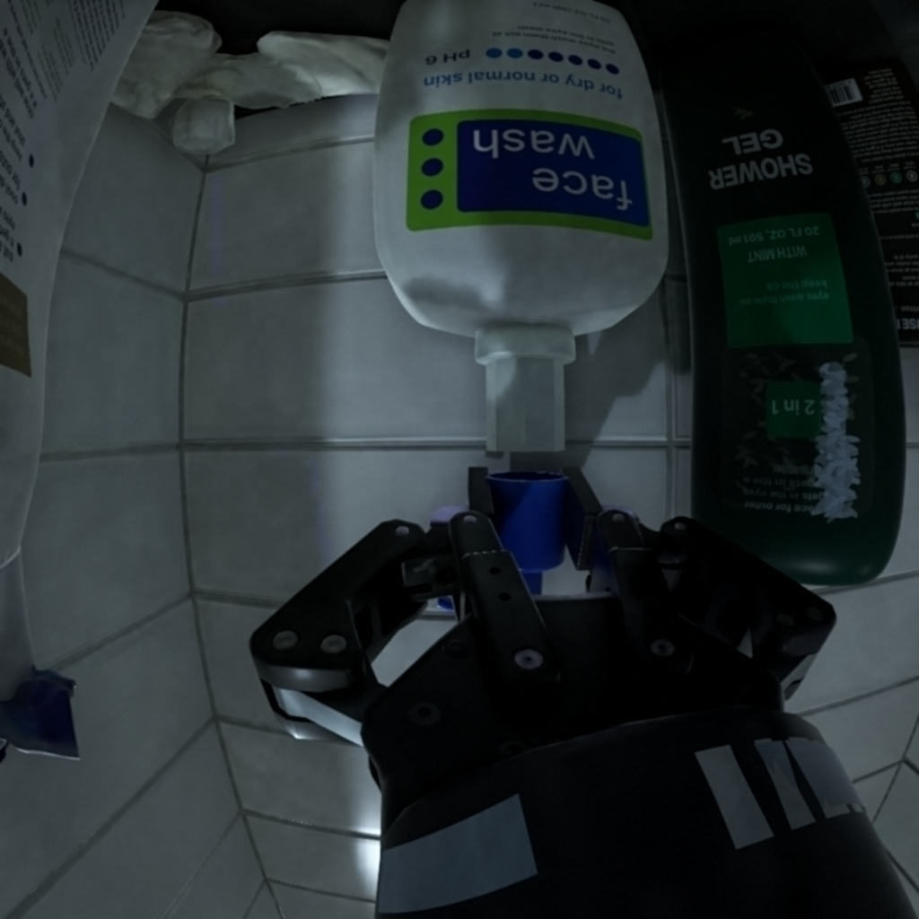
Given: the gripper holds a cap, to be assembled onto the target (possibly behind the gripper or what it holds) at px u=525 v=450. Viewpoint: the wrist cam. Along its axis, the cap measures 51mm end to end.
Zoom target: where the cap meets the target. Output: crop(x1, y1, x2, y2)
crop(420, 380, 630, 590)
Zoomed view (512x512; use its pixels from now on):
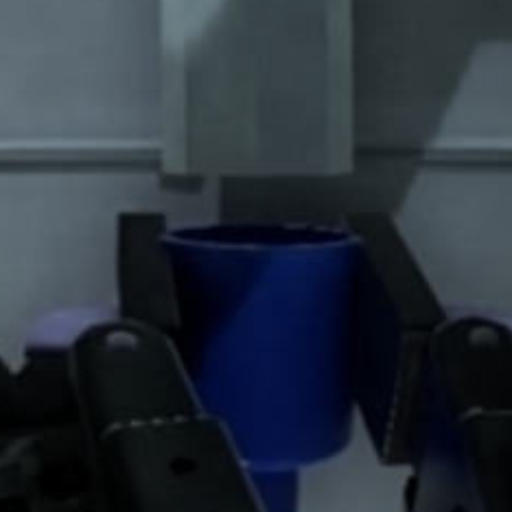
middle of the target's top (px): (257, 172)
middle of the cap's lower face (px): (259, 234)
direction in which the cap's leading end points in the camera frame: [0.00, -1.00, -0.08]
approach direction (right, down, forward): [-0.01, -1.00, -0.05]
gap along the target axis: 9 mm
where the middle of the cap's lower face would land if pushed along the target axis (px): (259, 169)

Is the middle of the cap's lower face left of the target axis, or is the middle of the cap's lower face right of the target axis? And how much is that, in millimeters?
0 mm

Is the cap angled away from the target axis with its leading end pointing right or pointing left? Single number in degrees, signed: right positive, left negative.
1

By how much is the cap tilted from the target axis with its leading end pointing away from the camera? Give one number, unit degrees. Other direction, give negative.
-2

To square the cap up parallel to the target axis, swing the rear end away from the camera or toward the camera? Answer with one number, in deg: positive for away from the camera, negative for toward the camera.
-2
